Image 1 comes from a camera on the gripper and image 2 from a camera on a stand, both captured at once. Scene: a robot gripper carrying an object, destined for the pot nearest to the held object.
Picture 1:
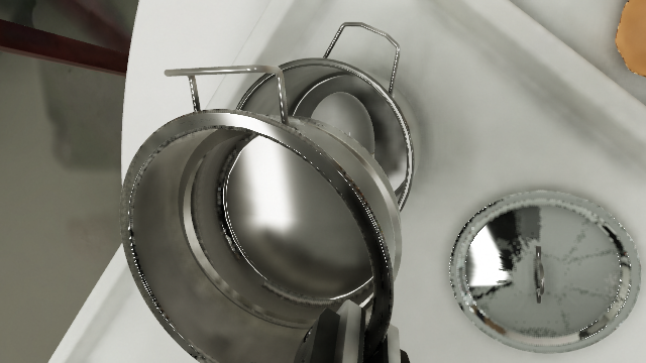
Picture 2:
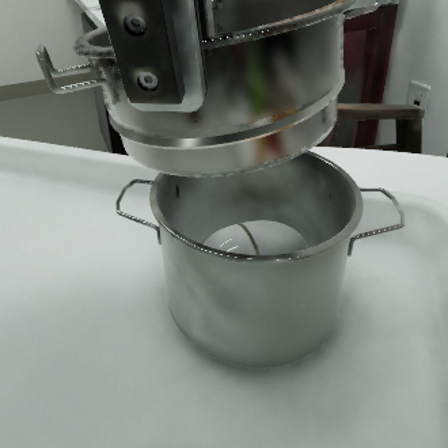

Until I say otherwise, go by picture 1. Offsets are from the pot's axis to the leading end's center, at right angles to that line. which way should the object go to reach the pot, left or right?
left
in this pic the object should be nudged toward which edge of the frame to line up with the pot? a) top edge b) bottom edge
a
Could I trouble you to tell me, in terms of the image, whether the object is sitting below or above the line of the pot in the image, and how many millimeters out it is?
Below, 15.6 mm
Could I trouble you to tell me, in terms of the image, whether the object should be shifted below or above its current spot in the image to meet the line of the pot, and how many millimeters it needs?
Above, 15.6 mm
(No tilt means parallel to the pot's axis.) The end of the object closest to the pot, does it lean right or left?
It leans right.
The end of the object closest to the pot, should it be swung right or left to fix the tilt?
It should be swung left.
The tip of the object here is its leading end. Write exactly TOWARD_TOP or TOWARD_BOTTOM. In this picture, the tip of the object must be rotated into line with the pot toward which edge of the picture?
TOWARD_BOTTOM
